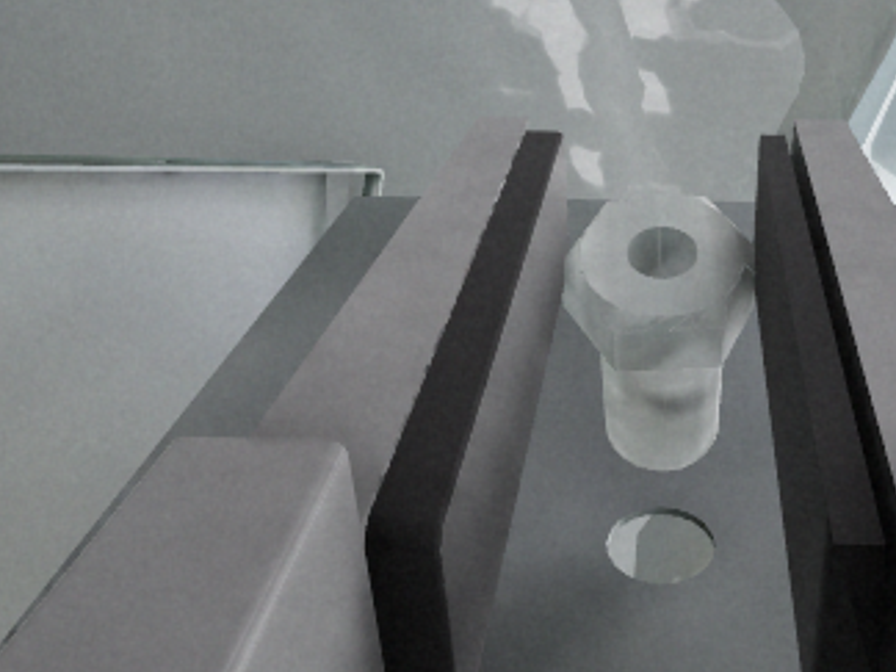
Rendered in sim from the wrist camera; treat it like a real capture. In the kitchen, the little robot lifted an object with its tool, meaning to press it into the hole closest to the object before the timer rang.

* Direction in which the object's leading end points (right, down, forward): [0.02, 0.70, 0.71]
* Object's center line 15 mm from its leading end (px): (661, 330)
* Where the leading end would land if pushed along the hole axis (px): (661, 545)
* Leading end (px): (661, 425)
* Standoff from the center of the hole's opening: 15.3 mm
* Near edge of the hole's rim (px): (660, 584)
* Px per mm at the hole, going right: 9.5
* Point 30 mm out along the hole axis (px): (662, 293)
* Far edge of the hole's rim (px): (661, 507)

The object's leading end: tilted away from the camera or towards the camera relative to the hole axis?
Away

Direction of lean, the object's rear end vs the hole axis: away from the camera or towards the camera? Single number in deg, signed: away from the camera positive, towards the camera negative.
-21
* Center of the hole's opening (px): (660, 544)
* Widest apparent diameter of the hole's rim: 108 px
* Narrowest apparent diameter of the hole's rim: 76 px
